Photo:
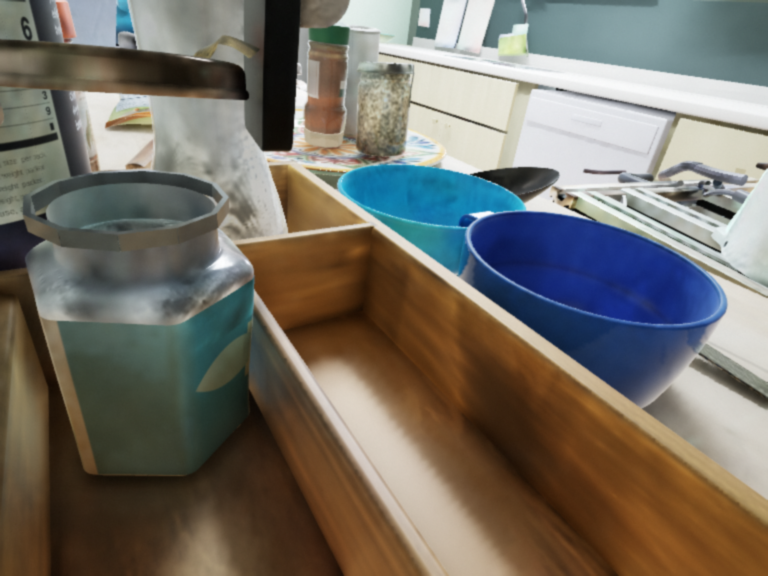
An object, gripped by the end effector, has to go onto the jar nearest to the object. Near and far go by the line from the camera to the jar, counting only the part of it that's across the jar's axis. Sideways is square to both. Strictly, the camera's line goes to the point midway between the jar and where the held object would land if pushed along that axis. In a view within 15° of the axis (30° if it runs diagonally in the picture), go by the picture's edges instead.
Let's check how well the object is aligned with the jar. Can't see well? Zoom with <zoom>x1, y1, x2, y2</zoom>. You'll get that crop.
<zoom>0, 0, 430, 430</zoom>
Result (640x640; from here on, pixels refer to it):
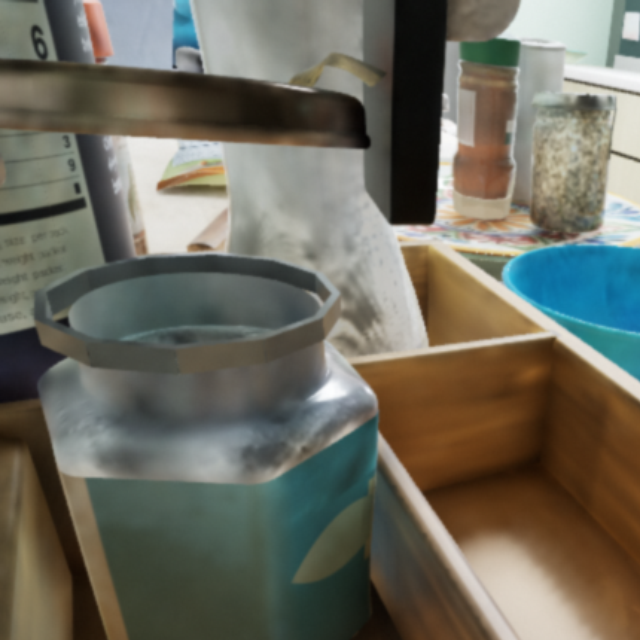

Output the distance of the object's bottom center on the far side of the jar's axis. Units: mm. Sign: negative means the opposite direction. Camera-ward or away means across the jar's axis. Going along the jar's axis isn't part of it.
-5.0

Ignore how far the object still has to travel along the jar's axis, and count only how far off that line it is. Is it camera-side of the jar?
Yes.

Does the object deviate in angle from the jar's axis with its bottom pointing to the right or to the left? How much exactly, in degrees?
1° left

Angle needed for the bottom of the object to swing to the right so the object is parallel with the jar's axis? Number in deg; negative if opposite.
1

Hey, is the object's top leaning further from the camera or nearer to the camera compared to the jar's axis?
Further

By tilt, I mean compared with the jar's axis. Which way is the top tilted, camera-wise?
Away from the camera.

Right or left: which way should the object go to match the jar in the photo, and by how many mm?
Left, 1.8 mm

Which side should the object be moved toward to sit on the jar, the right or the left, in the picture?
left
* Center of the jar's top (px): (197,292)
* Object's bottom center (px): (186,138)
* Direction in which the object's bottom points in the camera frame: [-0.06, 0.93, 0.37]
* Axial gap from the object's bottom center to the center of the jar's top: 24.4 mm
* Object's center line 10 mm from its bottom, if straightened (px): (173,58)
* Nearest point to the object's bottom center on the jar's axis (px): (170,131)
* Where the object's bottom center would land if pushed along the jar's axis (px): (212,302)
